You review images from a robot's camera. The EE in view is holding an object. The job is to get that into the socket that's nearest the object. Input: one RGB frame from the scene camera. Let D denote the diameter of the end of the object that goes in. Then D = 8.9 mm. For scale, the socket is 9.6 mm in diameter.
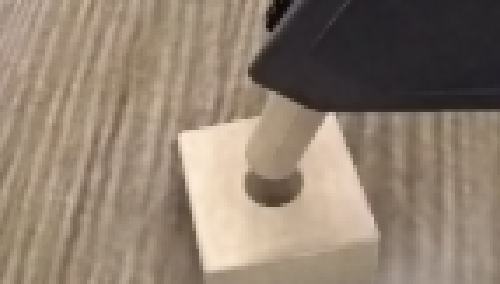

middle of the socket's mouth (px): [273, 181]
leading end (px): [269, 158]
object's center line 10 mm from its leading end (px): [289, 123]
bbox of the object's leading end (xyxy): [243, 136, 295, 181]
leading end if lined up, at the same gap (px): [272, 159]
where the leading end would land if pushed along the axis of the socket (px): [270, 180]
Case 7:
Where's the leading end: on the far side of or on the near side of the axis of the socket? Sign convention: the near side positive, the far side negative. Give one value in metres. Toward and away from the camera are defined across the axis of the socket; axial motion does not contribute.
-0.0002
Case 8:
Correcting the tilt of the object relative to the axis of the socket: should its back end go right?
no
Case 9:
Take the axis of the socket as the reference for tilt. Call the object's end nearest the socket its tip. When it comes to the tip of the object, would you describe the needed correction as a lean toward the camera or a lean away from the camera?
Toward
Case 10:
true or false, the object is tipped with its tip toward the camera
false
